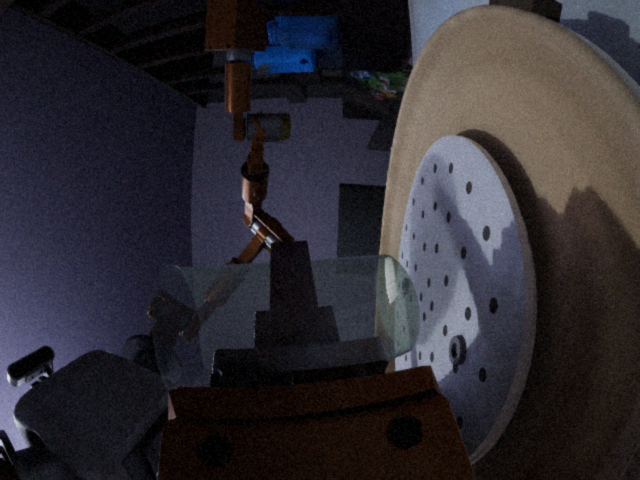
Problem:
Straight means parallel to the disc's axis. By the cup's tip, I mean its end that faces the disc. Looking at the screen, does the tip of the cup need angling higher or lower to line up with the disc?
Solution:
Lower
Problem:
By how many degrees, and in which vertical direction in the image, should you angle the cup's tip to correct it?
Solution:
14° down
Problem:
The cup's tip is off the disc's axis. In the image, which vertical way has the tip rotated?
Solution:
Up
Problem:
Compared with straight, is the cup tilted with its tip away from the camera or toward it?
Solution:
It's tilted with its tip away from the camera.
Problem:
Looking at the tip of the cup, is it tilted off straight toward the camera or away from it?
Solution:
Away
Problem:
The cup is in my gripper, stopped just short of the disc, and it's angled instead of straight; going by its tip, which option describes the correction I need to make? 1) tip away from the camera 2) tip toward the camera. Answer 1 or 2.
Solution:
2
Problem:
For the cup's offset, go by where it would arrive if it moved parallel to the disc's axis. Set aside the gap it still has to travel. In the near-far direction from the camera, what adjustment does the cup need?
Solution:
Move it nearer the camera.
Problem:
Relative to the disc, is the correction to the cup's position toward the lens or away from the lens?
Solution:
Toward the lens
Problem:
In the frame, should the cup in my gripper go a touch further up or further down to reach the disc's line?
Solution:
up
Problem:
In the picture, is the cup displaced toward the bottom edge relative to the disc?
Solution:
Yes
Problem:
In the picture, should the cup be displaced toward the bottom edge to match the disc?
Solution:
No
